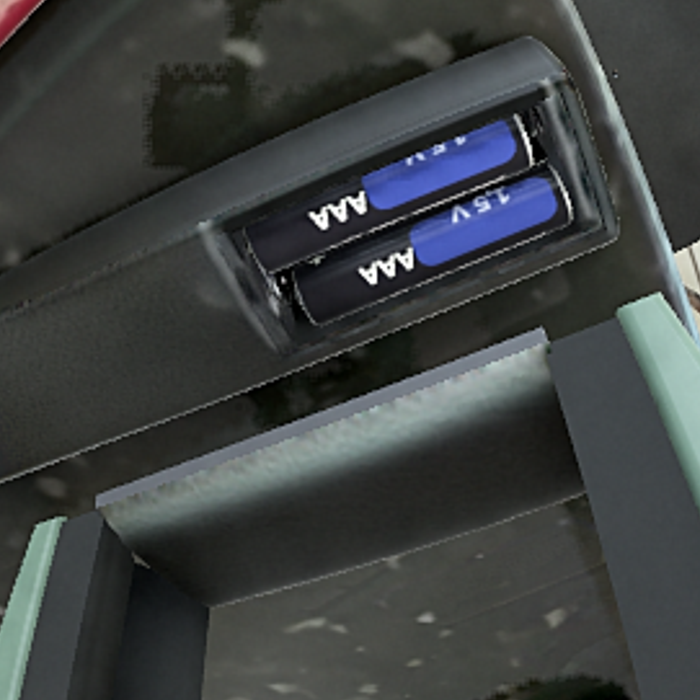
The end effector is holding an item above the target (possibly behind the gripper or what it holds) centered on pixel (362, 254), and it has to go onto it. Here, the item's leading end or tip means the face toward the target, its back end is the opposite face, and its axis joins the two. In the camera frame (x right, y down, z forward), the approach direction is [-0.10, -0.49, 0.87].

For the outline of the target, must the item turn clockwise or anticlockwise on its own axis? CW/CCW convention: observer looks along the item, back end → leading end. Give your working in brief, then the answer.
Across its leading end, its midline runs from (159, 550) to (576, 408)
Matched to the target, that would run from (151, 542) to (580, 419)
So it's rolled about 4° anticlockwise
Final answer: Clockwise

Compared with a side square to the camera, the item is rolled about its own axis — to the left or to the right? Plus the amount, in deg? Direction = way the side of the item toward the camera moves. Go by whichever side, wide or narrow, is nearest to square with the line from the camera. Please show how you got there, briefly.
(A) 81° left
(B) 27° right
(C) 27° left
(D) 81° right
Across its leading end, its midline runs from (159, 550) to (576, 408)
Square to the camera, that would run from (116, 489) to (579, 481)
So it's rolled about 27° to the left
Final answer: C

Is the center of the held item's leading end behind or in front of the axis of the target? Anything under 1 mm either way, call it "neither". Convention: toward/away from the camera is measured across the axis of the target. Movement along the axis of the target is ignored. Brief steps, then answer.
Leading end at (347, 489), target at (362, 254)
Gap along the axis ≈ 36.3 mm
Pushed straight on, it lands at (334, 333)
Its miss has a component of 74.8 px away from the viewer
Scale that way ≈ 6.12 px/mm
Offset = 74.8 / 6.12 = 12.2 mm
Final answer: Behind

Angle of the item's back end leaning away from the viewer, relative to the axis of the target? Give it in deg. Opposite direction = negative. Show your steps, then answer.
If it were straight, the item would be seen about 40° from end-on
It's seen about 51° from end-on
Its back end leans 51 - 40 = 11° away from the viewer, so its leading end points toward the viewer
Final answer: 11

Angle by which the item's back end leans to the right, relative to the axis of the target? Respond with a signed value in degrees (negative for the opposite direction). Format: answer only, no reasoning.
-3

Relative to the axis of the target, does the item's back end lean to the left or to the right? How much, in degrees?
3° left
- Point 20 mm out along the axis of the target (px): (374, 318)
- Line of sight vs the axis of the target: 23°
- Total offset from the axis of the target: 13.4 mm
